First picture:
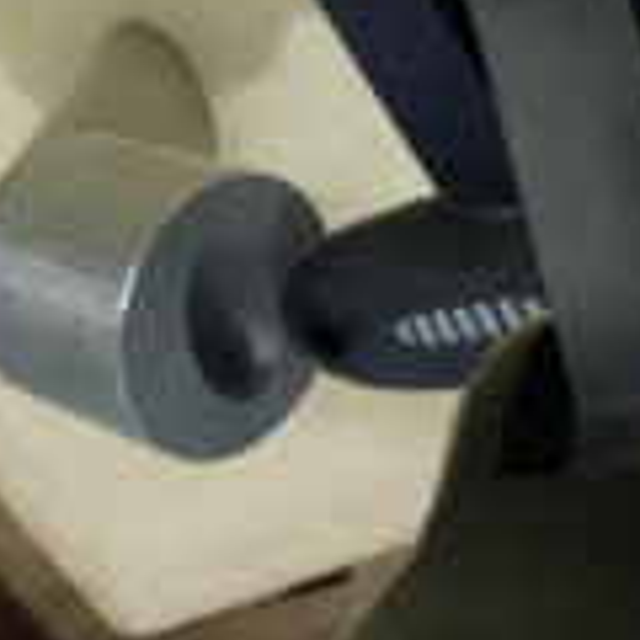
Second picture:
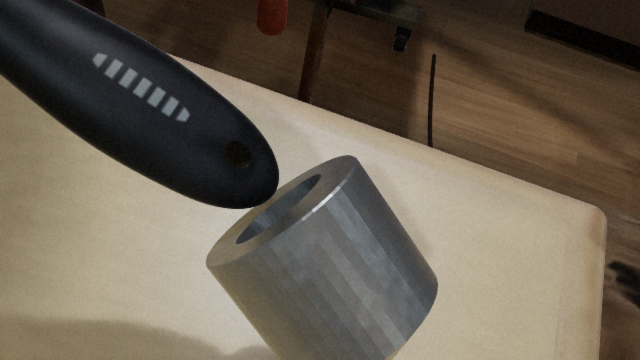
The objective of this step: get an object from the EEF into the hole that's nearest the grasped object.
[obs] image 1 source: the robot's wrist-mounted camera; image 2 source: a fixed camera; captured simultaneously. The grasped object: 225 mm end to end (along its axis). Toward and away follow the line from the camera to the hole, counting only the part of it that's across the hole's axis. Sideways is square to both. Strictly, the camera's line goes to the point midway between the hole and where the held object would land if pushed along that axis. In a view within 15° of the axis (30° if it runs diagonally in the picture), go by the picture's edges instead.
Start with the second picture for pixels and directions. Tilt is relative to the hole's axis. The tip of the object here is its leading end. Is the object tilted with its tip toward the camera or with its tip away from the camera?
It's tilted 2° with its tip away from the camera.

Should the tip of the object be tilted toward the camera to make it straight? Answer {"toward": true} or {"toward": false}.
{"toward": true}

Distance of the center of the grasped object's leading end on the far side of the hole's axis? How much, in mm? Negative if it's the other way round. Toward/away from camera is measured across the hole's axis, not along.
9.3

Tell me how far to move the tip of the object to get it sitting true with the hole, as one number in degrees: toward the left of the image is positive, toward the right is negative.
21°
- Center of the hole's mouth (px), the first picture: [234, 320]
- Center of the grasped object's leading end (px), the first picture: [288, 326]
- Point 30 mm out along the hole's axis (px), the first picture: [391, 368]
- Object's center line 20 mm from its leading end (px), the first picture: [386, 308]
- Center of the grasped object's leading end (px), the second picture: [274, 192]
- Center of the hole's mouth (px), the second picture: [279, 207]
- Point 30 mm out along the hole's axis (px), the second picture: [206, 107]
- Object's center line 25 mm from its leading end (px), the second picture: [193, 139]
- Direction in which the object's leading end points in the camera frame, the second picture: [0.81, 0.54, 0.25]
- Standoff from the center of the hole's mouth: 2.1 mm
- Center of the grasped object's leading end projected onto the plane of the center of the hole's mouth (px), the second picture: [279, 198]
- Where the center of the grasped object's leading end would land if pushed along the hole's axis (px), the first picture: [277, 323]
